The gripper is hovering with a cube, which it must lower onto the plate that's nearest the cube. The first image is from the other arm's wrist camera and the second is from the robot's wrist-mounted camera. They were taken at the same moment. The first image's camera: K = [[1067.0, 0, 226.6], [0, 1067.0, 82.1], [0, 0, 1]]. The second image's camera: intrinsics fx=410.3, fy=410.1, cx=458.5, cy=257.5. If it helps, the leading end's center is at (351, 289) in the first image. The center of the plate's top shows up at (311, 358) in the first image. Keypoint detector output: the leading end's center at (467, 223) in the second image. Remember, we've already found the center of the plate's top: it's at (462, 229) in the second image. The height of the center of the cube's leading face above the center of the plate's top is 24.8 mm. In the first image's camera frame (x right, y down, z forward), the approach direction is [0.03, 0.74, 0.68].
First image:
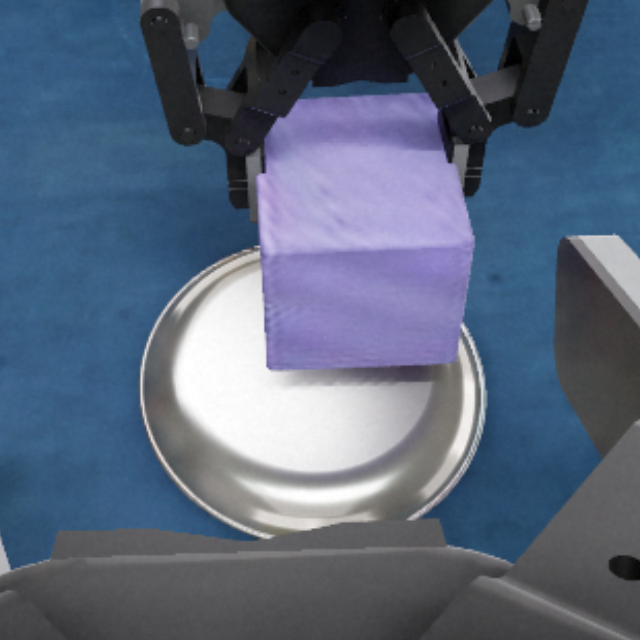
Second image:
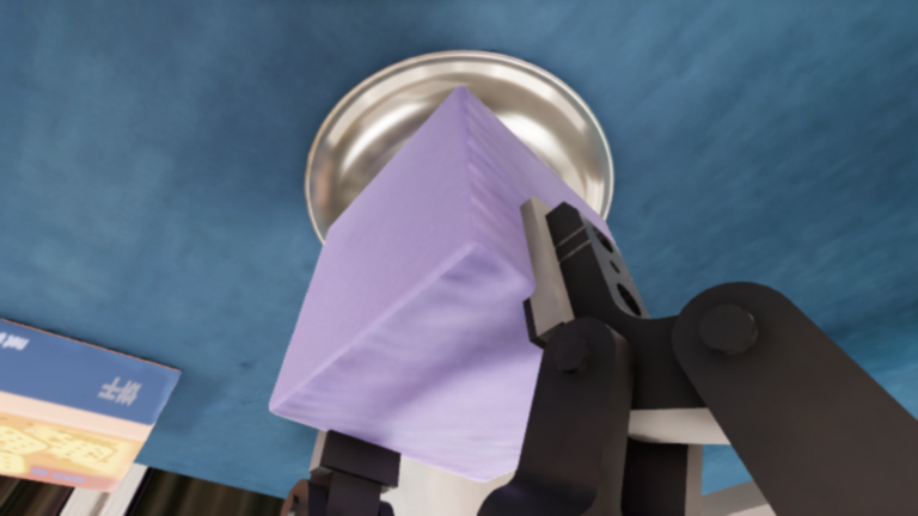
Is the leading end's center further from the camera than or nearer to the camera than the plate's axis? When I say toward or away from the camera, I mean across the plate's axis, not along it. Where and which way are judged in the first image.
further
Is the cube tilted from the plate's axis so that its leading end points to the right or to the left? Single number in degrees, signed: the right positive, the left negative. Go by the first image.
+1
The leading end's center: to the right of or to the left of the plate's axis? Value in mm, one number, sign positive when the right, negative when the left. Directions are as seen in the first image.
+14.3
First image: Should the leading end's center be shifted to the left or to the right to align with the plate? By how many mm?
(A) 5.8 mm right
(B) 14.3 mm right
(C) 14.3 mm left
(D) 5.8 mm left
C
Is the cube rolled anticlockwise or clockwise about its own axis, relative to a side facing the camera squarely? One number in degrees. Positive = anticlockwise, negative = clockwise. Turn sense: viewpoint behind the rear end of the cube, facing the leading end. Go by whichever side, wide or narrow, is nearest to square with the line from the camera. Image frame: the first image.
+8
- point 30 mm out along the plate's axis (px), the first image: (312, 313)
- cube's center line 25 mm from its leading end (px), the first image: (353, 248)
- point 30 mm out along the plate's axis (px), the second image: (465, 276)
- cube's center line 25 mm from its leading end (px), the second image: (470, 271)
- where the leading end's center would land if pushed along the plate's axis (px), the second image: (463, 186)
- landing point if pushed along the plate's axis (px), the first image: (348, 325)
